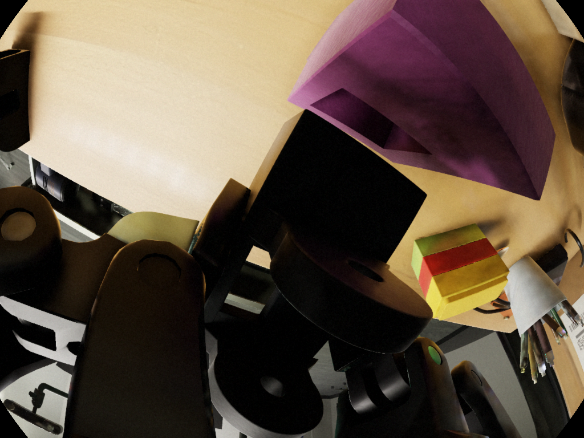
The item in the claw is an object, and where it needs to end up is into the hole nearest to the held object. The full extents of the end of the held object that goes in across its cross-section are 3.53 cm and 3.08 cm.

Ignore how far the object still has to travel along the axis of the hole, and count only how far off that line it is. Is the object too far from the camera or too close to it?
Too close to the camera, by 17 mm.
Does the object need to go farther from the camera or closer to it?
Farther from the camera, by 17 mm.
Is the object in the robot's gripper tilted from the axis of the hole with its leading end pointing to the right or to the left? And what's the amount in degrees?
3.2 deg right
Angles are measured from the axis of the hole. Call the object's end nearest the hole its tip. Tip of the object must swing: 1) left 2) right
1
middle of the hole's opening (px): (367, 125)
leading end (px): (350, 150)
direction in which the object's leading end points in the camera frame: [0.48, -0.86, -0.19]
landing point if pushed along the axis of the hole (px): (371, 107)
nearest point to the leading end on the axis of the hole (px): (351, 160)
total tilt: 3.3 deg
